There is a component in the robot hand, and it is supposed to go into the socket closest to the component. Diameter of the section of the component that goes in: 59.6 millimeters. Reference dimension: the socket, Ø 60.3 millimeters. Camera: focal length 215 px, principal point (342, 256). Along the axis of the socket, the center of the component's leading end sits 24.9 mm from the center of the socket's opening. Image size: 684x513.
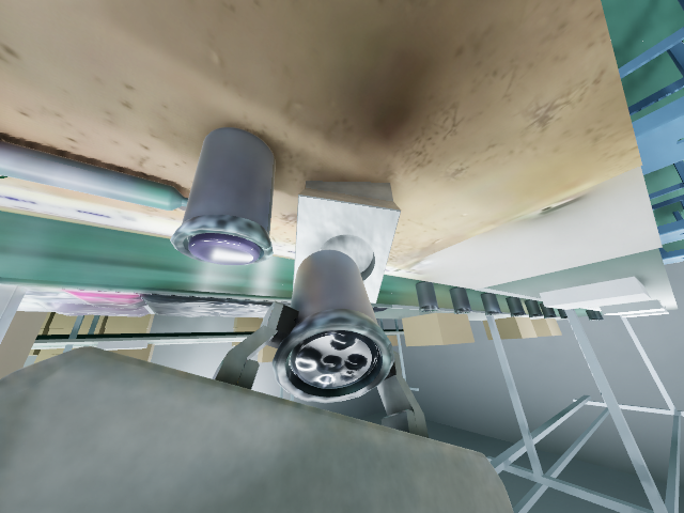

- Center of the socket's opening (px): (346, 261)
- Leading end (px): (328, 277)
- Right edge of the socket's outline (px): (374, 264)
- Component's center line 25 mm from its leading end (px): (329, 292)
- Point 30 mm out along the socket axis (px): (345, 277)
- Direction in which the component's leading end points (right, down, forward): [-0.10, -0.43, 0.90]
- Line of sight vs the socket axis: 28°
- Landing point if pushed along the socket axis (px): (330, 264)
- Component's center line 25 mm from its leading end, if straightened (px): (325, 292)
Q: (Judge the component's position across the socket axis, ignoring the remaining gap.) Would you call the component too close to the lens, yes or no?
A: No
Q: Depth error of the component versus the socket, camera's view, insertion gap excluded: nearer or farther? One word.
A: farther
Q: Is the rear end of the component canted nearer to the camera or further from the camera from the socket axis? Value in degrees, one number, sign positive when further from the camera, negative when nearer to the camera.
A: -1
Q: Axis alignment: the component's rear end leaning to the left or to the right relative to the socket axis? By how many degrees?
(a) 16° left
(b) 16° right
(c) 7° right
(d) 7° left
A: c
